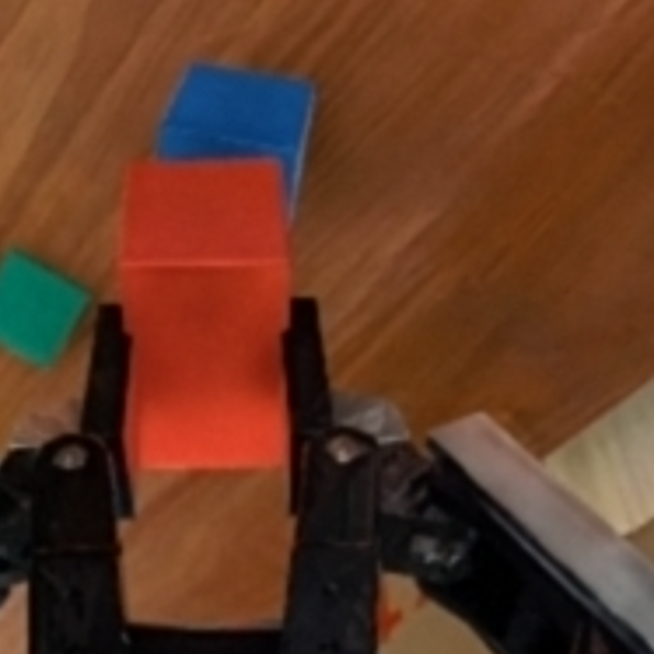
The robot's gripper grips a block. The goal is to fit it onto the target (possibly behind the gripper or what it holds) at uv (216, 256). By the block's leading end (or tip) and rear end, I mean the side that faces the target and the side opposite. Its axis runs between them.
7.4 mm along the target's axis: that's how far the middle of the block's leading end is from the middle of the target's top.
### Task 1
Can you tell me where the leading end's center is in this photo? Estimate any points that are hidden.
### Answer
(207, 271)
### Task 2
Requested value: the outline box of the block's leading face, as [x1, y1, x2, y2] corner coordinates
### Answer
[126, 155, 281, 366]
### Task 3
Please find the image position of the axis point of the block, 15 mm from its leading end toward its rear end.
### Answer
(207, 324)
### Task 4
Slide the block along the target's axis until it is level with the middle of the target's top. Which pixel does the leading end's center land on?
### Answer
(215, 249)
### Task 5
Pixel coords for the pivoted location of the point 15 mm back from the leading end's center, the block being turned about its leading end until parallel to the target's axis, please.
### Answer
(191, 318)
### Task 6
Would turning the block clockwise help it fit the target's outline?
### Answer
Yes.
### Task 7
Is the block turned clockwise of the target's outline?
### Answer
No.
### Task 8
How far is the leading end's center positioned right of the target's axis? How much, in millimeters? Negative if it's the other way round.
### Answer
-0.7
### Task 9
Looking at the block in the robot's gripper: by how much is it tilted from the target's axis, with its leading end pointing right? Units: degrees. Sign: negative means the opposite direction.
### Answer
-13
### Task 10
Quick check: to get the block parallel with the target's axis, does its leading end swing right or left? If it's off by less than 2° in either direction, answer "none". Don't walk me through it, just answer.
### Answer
right
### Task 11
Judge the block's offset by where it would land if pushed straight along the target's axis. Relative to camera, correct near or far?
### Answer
Far
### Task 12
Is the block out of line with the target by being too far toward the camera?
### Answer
Yes
